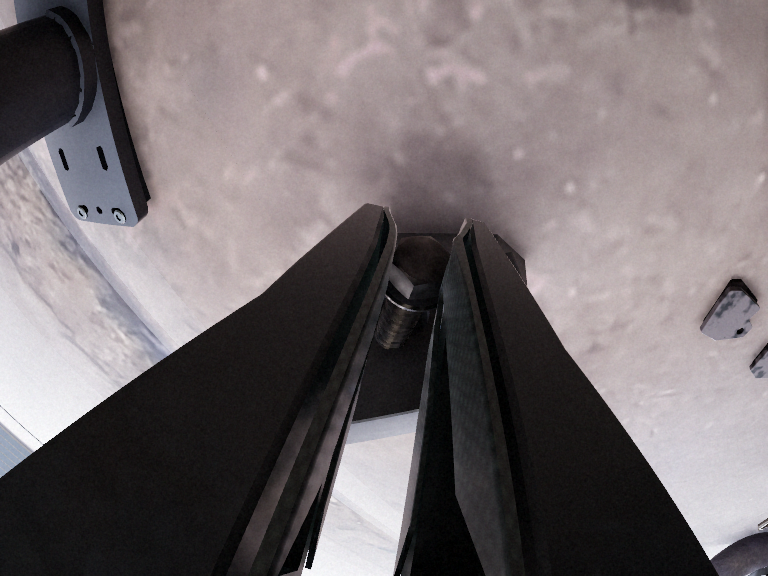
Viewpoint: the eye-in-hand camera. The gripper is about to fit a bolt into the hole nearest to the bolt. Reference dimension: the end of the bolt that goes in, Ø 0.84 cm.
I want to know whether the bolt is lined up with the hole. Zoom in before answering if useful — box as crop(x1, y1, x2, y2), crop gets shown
crop(310, 260, 460, 410)
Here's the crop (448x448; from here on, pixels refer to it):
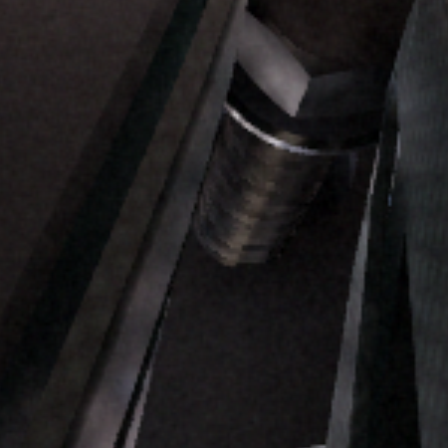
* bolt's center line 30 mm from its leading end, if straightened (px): (209, 23)
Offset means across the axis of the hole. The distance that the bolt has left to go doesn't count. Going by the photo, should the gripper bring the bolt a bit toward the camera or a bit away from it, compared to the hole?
A bit away from the camera, 6.4 mm.
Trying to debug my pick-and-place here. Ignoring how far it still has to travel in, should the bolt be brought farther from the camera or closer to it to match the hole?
Farther
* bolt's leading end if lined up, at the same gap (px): (276, 150)
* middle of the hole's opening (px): (277, 159)
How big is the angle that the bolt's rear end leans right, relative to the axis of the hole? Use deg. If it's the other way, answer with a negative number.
14
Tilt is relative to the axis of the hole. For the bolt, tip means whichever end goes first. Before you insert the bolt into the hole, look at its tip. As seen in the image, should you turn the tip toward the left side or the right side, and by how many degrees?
The right side, 14 degrees
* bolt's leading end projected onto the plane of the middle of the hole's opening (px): (244, 231)
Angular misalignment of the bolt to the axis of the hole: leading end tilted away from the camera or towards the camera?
away
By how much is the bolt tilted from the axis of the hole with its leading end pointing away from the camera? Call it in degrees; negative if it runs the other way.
2
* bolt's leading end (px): (242, 222)
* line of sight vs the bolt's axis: 26 degrees
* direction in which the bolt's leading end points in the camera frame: [-0.15, 0.50, 0.85]
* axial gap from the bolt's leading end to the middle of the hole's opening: 1.7 mm
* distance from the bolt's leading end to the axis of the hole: 7.4 mm
